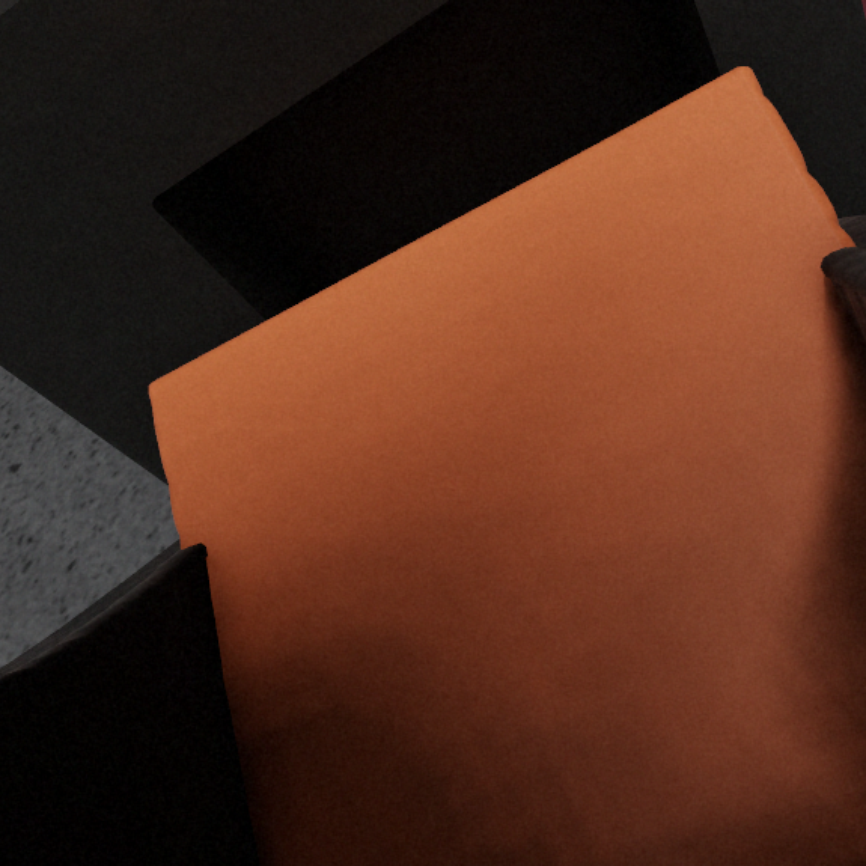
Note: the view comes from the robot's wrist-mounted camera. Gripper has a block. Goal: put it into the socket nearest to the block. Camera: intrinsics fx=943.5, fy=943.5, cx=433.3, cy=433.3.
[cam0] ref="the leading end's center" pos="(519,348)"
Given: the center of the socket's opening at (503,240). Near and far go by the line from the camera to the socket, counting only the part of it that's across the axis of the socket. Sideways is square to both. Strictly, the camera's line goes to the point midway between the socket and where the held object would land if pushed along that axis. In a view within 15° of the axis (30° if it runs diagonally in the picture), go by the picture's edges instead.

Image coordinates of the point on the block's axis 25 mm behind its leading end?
(595,542)

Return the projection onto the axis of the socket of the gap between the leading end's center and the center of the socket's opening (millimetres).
21 mm

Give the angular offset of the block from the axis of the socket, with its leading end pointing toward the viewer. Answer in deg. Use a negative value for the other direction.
20

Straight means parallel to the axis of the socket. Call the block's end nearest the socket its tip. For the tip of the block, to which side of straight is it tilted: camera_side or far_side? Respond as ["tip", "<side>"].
["tip", "camera_side"]

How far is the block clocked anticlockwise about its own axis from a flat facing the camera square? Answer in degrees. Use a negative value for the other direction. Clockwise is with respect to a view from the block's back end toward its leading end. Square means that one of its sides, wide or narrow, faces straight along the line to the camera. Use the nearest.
10

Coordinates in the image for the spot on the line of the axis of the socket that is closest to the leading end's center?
(544,341)

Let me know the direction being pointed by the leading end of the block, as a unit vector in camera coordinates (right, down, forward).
[-0.29, -0.87, 0.38]

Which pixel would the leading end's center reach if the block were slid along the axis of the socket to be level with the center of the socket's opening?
(480,245)

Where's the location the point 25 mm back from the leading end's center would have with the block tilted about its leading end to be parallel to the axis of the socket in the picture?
(580,511)

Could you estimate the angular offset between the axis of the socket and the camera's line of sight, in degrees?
38°

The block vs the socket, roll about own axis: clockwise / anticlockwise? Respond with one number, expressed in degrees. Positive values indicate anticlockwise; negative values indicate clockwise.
-1

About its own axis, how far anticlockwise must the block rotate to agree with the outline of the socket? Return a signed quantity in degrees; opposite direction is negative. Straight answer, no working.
1
